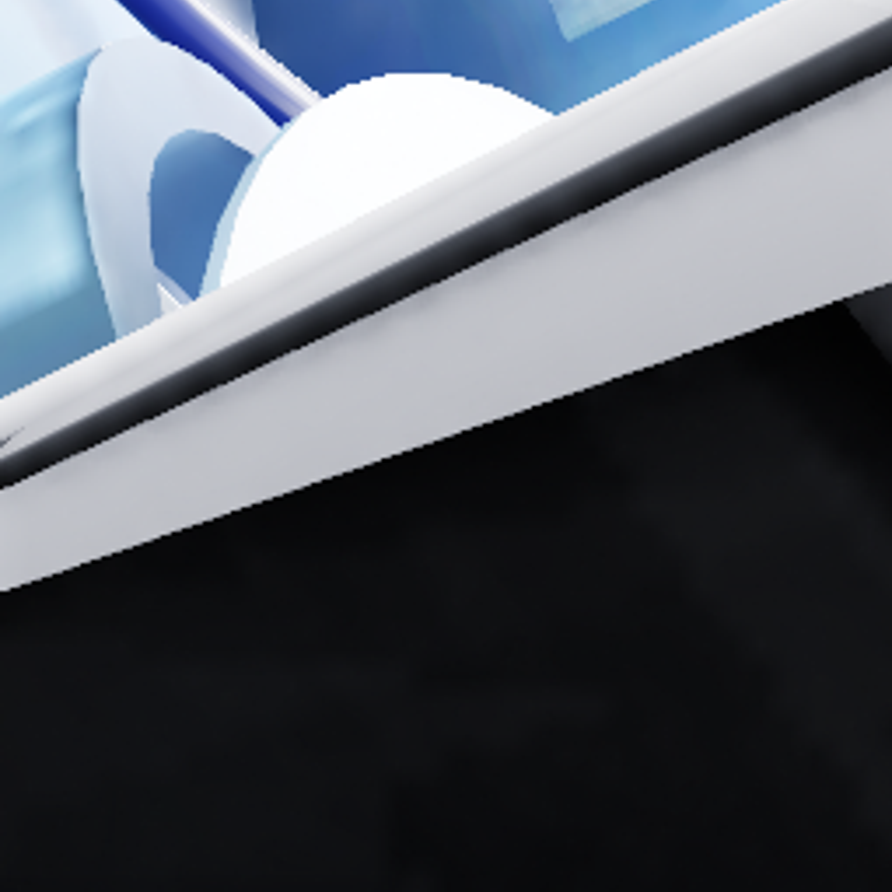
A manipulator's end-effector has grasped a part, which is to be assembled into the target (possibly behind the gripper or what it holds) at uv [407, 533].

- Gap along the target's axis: 14.9 mm
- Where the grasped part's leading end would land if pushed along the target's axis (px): (343, 615)

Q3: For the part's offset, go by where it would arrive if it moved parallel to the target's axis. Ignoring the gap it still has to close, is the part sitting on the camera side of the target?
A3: Yes

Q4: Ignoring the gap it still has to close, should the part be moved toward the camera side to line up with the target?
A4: No
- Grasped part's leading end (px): (561, 508)
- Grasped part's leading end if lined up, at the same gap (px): (595, 441)
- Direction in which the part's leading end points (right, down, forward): [-0.83, 0.34, 0.44]

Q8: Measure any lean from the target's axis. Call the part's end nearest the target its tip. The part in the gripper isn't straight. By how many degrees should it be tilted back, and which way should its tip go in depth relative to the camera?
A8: 24.3°, tip toward the camera

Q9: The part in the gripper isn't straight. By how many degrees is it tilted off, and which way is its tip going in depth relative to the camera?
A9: 24.3°, tip away from the camera

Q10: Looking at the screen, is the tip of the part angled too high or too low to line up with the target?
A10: Too high

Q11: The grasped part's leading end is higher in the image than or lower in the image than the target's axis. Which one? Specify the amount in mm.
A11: 3.0 mm lower
